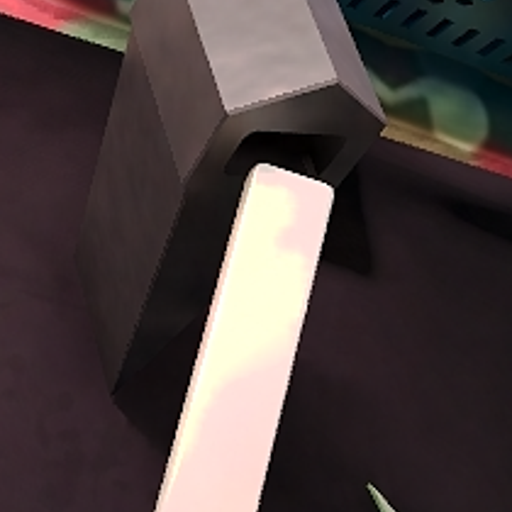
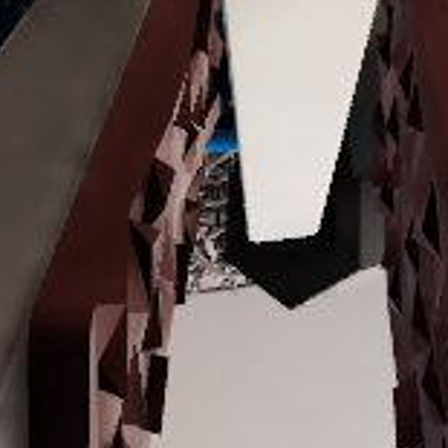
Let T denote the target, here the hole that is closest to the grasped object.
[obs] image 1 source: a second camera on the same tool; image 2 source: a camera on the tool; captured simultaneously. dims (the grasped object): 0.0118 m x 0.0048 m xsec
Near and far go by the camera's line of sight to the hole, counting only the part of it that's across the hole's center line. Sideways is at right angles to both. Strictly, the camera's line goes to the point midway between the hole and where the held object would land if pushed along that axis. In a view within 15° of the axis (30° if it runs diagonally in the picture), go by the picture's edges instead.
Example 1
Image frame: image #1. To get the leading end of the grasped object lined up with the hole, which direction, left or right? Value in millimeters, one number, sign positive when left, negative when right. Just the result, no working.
0

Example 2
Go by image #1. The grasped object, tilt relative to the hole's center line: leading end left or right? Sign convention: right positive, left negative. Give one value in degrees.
29

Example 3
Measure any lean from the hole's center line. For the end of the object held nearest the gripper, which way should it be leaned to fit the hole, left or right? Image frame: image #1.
right

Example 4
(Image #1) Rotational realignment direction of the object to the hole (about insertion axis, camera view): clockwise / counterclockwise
clockwise

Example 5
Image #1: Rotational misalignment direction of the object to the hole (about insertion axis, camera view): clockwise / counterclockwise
counterclockwise

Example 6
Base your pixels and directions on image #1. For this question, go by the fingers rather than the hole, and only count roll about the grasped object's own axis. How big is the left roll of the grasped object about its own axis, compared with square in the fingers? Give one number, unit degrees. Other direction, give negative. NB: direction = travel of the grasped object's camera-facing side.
10

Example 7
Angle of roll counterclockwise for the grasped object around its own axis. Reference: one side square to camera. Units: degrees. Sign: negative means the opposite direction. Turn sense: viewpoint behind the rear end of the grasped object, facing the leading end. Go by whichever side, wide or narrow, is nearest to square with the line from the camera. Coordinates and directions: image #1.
-10
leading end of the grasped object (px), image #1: (291, 179)
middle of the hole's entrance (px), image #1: (284, 155)
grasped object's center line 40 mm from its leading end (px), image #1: (222, 446)
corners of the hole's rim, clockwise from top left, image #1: (248, 130), (351, 136), (317, 179), (218, 175)
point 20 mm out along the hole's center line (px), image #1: (328, 275)
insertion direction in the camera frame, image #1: [-0.21, -0.89, 0.41]
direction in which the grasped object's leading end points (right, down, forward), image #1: [0.28, -0.91, 0.31]
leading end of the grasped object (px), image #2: (282, 225)
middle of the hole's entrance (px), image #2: (290, 221)
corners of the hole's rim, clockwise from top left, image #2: (248, 191), (335, 195), (335, 253), (247, 247)
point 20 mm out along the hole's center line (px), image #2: (237, 231)
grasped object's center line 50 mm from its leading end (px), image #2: (287, 158)
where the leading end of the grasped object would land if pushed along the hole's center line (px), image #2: (293, 223)
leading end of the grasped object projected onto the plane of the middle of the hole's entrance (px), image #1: (282, 155)

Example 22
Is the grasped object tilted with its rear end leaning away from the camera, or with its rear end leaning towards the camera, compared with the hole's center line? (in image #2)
towards
